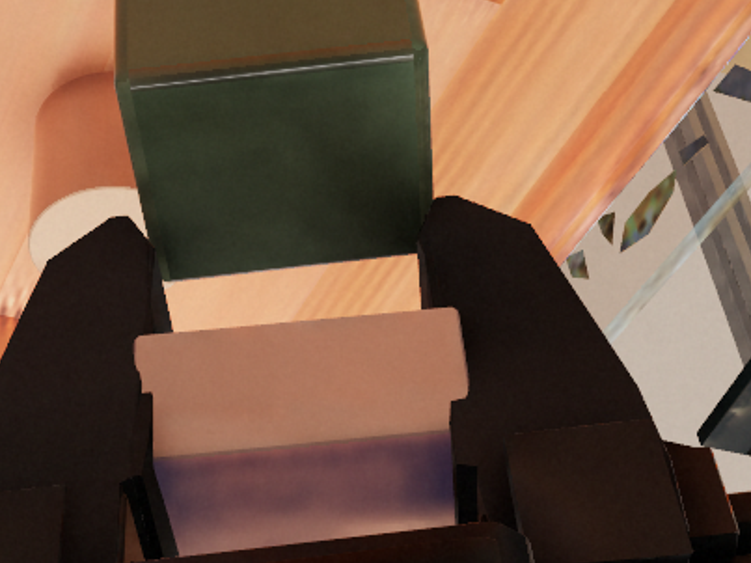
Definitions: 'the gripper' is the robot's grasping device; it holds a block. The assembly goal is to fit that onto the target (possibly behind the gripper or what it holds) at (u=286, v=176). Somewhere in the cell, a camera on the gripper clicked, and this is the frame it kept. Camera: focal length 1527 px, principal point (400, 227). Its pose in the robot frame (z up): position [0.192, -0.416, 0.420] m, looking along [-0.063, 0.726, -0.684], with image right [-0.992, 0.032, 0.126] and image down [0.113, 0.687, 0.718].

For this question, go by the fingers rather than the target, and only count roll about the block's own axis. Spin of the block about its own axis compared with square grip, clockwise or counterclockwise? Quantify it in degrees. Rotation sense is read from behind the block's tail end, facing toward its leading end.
Clockwise, 1°
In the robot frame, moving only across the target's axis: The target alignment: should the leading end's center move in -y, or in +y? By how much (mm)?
-y, 14.2 mm
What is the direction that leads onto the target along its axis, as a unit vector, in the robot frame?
[0.00, 0.00, -1.00]
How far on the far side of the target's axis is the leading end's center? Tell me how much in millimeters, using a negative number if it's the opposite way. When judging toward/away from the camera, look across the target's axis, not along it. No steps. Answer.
14.2
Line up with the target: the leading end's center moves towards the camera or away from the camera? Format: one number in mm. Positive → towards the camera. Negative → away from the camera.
14.2
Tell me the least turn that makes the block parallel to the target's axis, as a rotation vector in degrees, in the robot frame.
[-1, -1, 0]
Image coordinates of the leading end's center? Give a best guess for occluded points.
(306, 412)
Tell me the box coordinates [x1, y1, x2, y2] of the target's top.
[110, 47, 437, 290]
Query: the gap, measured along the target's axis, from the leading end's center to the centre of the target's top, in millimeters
18.8 mm
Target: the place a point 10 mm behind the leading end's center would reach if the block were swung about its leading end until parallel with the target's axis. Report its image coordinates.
(315, 498)
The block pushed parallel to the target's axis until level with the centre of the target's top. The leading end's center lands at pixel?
(291, 271)
